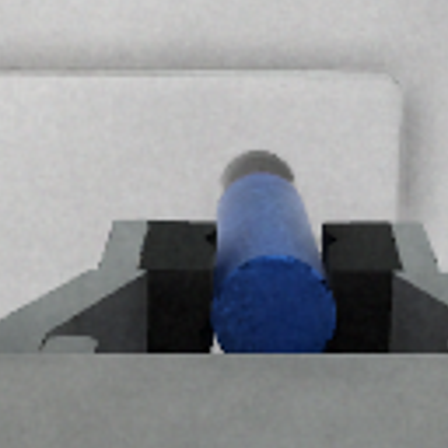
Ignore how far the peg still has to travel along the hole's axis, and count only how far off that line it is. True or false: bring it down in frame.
True
